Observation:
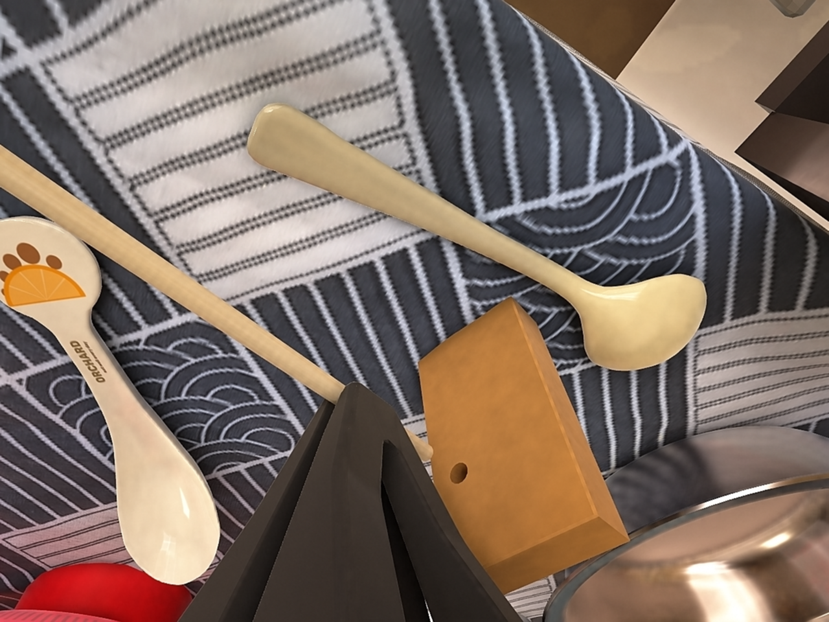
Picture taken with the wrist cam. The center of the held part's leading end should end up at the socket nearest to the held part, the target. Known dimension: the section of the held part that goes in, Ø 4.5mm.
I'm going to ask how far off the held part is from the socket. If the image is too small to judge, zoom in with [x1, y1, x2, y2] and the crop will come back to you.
[390, 430, 490, 530]
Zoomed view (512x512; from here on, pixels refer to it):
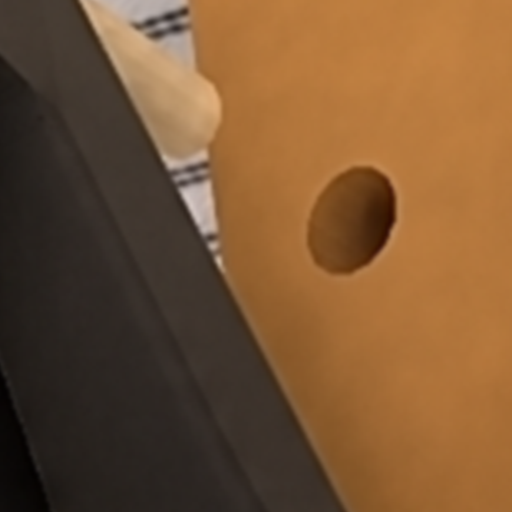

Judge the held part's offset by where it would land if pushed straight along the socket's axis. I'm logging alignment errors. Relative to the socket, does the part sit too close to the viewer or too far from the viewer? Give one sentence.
It sits too close to the viewer.

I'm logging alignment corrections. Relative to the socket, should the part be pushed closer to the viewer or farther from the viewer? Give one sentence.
It should be pushed farther from the viewer.

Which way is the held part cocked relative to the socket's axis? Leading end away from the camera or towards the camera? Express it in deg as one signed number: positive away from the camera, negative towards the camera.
4.6
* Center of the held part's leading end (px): (192, 123)
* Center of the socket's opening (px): (351, 220)
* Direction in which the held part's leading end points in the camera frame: [0.59, 0.56, 0.58]
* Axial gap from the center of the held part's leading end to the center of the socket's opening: 14.8 mm
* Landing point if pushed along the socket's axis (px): (368, 241)
